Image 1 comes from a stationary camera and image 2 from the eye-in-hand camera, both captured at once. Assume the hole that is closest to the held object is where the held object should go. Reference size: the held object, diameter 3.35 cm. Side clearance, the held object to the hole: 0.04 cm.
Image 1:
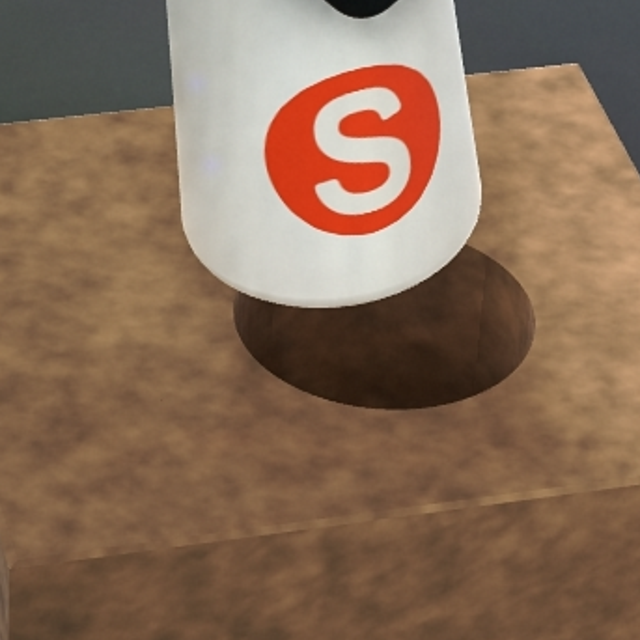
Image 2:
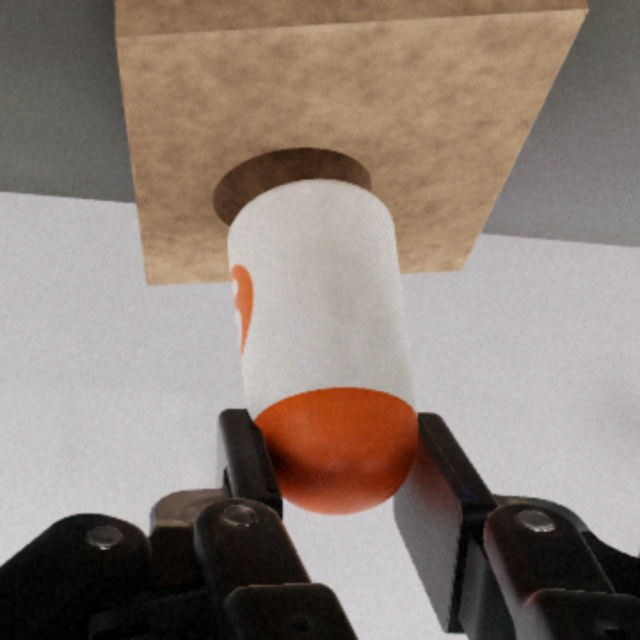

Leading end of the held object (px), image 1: x=333, y=221
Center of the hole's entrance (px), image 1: x=384, y=315
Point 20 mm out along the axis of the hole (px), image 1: x=395, y=171
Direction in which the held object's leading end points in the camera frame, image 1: [0.06, 0.77, 0.64]
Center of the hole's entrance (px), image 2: x=291, y=196
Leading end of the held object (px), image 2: x=308, y=229
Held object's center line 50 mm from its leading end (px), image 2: x=334, y=448
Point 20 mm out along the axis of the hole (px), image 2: x=300, y=276
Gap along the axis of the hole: 12.7 mm
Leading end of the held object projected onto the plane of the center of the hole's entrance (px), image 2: x=302, y=179
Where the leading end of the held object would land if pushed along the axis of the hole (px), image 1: x=327, y=311
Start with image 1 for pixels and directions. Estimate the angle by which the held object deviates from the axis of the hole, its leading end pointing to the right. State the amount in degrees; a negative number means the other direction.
8
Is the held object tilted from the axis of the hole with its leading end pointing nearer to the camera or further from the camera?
Further
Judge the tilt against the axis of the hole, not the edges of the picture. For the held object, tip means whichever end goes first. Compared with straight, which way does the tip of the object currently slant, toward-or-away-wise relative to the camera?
Away from the camera
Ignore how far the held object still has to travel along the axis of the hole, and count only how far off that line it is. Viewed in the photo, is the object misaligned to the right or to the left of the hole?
Left
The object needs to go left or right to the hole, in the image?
Right
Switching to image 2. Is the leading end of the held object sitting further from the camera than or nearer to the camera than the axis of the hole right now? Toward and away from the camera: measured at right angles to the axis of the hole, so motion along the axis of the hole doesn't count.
Nearer
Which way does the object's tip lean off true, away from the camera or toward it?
Away
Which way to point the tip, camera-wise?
Toward the camera.
